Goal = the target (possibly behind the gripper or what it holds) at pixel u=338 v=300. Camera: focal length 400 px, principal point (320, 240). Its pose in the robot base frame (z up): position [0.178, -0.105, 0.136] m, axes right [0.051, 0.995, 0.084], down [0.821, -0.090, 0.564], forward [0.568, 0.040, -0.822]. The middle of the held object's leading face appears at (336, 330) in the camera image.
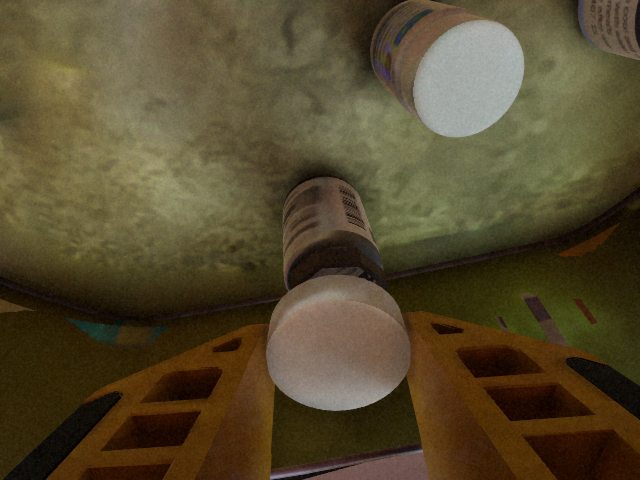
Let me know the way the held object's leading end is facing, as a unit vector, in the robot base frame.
[0.13, 0.06, -0.99]
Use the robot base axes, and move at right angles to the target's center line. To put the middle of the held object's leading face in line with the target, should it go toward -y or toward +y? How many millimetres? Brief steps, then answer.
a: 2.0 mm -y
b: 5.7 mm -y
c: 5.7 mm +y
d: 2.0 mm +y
Move to the right ≈ 1.9 mm, along [-0.09, 1.00, 0.00]
Move away from the viewer ≈ 1.0 mm, along [1.00, 0.09, 0.00]
y: 1.9 × 1.0 + 1.0 × 0.09 = 2.0 mm
So: d
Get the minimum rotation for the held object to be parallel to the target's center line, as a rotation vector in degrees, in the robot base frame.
[-4, 7, 0]
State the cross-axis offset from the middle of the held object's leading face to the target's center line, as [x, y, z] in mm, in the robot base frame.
[0.8, 1.9, 0.0]
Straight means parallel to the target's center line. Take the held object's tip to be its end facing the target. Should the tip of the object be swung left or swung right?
It should be swung left.
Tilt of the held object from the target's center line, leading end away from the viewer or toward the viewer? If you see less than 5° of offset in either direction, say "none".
Away
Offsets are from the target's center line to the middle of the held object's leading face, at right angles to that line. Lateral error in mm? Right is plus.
-1.9 mm
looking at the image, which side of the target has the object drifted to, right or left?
left
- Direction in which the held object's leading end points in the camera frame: [-0.01, -0.46, 0.89]
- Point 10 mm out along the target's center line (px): (343, 327)
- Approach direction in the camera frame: [-0.08, -0.56, 0.82]
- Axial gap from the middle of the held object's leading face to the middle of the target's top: 11.4 mm
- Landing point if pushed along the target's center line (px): (331, 298)
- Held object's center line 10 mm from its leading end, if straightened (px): (341, 363)
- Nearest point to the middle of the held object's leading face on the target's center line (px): (344, 331)
